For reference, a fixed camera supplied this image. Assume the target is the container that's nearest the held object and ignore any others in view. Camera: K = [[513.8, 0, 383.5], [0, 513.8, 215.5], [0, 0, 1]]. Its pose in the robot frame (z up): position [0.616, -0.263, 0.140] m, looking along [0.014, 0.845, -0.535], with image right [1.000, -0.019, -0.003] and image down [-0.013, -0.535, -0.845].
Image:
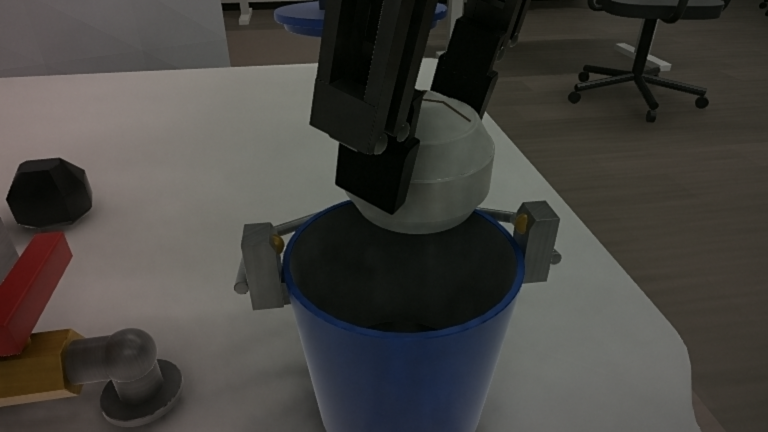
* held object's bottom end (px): (415, 200)
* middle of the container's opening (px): (402, 251)
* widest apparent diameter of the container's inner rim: 229 px
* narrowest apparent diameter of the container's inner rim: 137 px
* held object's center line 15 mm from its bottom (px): (416, 159)
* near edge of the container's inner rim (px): (399, 333)
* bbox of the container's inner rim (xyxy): [288, 195, 517, 333]
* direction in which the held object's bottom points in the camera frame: [0.00, 0.81, 0.58]
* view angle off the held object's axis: 56.1°
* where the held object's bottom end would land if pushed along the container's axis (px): (414, 204)
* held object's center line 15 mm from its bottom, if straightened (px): (416, 157)
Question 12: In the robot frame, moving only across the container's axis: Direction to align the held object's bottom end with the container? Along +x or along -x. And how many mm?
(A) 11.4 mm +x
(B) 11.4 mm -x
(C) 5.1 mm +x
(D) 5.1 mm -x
D
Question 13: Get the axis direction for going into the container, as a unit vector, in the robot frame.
[0.00, 0.00, -1.00]
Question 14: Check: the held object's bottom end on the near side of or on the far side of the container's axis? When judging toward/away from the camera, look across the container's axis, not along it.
far side
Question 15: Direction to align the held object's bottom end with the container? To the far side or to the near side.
near side
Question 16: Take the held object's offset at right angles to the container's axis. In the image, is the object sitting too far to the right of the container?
Yes
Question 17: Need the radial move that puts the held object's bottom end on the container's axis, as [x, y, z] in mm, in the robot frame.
[-5.1, -25.0, 0.0]
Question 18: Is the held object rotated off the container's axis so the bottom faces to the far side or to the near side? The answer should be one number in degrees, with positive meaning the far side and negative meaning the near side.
3.3
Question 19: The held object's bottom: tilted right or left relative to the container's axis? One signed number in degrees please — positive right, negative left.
-0.1
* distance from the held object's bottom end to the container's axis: 25.5 mm
